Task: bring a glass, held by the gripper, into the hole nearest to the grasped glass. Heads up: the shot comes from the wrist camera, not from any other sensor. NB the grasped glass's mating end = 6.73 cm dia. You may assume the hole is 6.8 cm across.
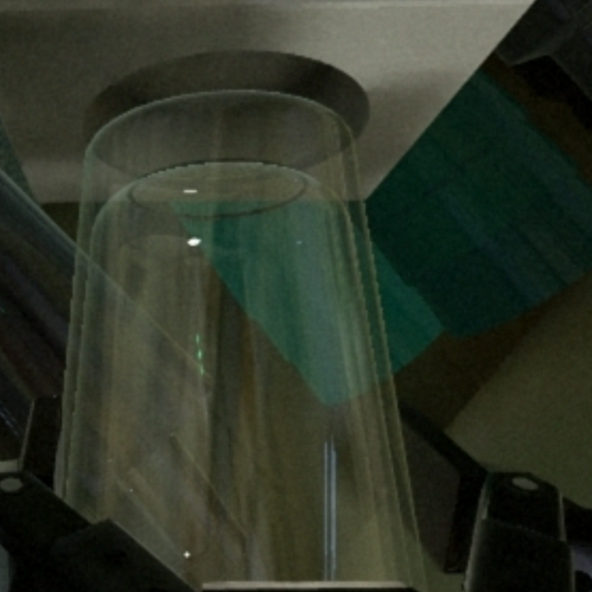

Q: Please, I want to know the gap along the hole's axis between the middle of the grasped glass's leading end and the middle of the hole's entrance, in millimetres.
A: 2.5 mm

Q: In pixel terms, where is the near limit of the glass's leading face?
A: (212, 85)

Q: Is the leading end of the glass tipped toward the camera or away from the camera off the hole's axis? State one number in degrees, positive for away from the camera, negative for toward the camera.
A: -4

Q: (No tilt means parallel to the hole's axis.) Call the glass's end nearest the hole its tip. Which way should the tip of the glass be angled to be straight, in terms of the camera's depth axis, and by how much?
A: Away from the camera, 4°

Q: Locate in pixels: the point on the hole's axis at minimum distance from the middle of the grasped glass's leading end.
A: (220, 141)

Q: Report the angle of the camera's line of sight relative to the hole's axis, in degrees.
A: 63°

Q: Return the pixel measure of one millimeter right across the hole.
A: 4.2

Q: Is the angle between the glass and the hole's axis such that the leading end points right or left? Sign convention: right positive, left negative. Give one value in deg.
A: -1

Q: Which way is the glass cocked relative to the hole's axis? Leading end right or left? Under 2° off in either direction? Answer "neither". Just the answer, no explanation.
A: neither

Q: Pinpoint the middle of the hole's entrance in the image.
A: (220, 132)

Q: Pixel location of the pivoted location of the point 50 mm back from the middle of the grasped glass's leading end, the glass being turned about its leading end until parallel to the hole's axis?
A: (217, 345)

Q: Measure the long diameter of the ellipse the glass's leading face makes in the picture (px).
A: 255 px

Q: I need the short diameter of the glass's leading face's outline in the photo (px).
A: 98 px

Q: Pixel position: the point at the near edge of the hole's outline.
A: (219, 51)

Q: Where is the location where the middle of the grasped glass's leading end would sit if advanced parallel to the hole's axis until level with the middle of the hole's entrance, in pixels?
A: (213, 134)

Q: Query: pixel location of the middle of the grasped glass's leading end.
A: (214, 143)
